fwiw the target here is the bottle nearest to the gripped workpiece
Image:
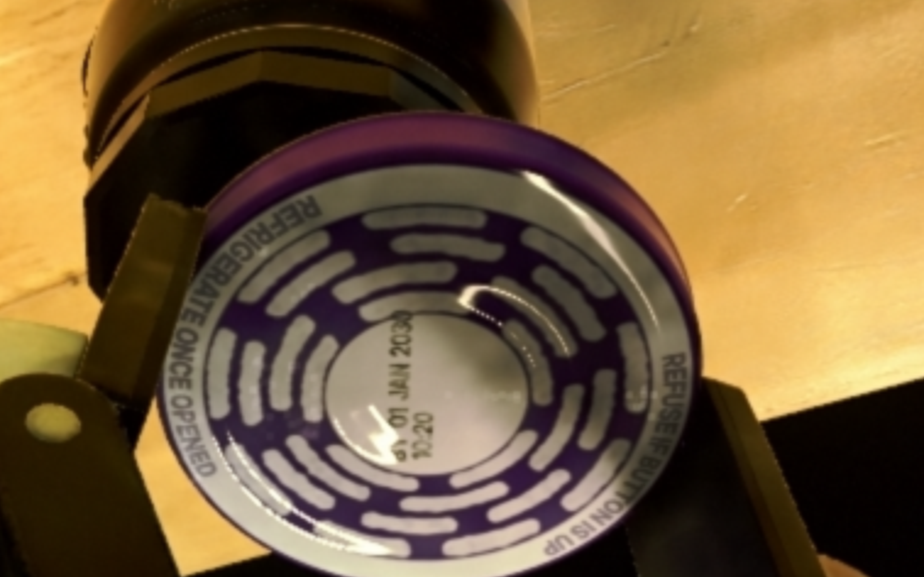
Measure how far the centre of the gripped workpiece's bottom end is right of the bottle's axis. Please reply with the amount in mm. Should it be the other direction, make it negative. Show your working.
Leading end at (424, 358), bottle at (301, 269)
Gap along the axis ≈ 17.1 mm
Pushed straight on, it lands at (422, 267)
Its miss has a component of 121.0 px right
Scale that way ≈ 7.32 px/mm
Offset = 121.0 / 7.32 = 16.5 mm
Answer: +16.5
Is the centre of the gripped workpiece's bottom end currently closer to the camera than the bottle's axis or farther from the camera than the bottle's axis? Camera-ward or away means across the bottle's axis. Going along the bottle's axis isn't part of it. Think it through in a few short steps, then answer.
Leading end at (424, 358), bottle at (301, 269)
Gap along the axis ≈ 17.1 mm
Pushed straight on, it lands at (422, 267)
Its miss has a component of 6.1 px closer to the camera
Scale that way ≈ 5.47 px/mm
Offset = 6.1 / 5.47 = 1.1 mm
Answer: closer
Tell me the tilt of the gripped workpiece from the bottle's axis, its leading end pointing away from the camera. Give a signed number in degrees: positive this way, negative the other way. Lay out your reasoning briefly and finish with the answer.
Leading end at (424, 358)
10 mm back along its center line: (426, 407)
If it were straight, that would be at (426, 418)
The difference has a component of 10.2 px closer to the camera
At about 5.54 px/mm, that's 10.2 / 5.54 = 1.8 mm
Its back end leans asin(1.8 / 10) = 10° that way, so its leading end points farther from the camera
Answer: +10
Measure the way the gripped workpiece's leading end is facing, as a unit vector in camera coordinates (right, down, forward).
[0.01, -0.57, 0.82]
